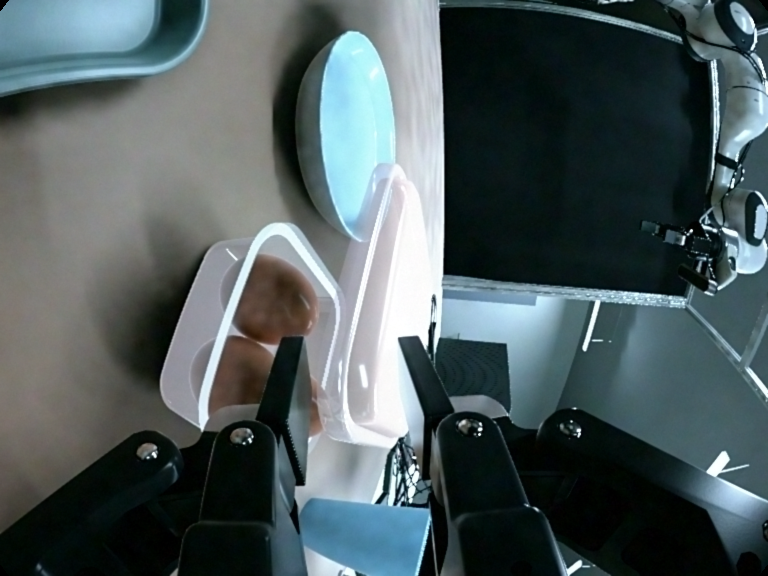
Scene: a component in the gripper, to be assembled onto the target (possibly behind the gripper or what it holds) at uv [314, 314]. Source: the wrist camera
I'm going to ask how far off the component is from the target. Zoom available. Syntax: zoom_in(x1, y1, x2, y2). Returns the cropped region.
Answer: zoom_in(180, 50, 610, 480)
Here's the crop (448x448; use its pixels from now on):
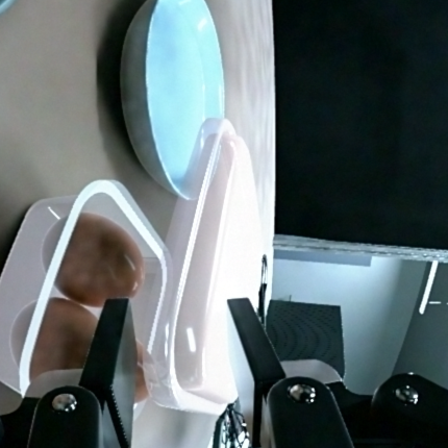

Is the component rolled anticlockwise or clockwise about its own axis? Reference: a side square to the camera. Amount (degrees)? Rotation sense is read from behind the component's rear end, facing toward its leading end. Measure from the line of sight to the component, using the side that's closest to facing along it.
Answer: clockwise, 23°

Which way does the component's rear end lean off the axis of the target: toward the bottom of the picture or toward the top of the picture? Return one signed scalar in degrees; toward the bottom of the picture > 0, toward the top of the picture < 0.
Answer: -1

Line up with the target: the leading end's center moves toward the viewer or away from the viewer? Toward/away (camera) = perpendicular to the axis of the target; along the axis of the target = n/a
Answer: toward

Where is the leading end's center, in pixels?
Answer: [213, 282]

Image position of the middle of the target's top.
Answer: [140, 275]

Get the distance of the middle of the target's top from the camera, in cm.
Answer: 14.2 cm

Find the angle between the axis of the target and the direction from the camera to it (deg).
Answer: 63°

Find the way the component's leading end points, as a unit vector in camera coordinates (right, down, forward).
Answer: [-0.96, -0.06, 0.26]

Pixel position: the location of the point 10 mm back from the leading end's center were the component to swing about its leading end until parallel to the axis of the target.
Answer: [238, 285]

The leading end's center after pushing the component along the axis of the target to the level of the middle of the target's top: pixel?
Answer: [143, 274]

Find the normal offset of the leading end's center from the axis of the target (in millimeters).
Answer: 2.8 mm
